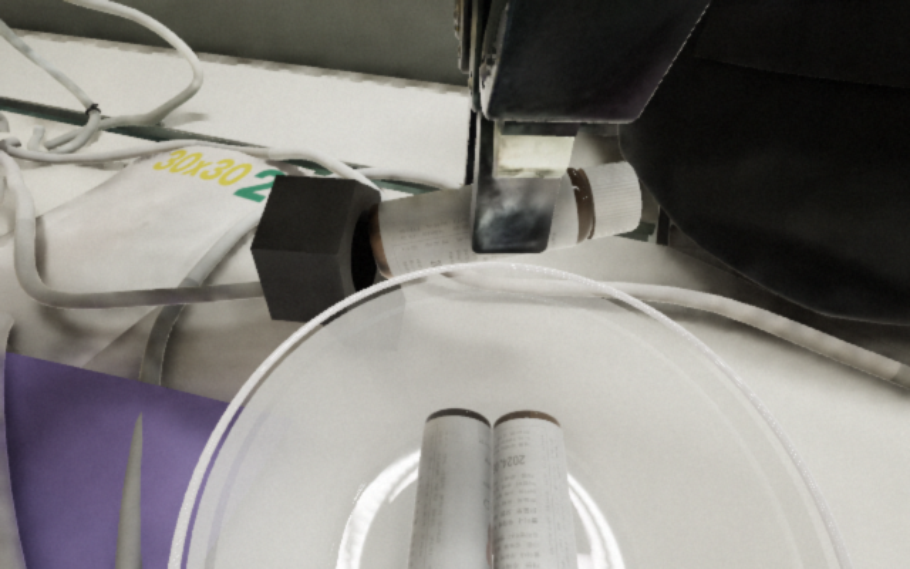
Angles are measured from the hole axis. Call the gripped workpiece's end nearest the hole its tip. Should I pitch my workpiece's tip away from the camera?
Yes.

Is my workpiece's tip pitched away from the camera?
No.

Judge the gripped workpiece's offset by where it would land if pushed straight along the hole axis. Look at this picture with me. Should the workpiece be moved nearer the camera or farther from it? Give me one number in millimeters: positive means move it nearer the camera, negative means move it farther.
-2.2 mm

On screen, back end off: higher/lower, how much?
Higher, 14°

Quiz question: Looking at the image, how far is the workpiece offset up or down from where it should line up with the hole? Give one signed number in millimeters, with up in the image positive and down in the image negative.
+3.8 mm

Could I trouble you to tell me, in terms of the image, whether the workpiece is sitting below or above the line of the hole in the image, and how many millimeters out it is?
Above, 3.8 mm
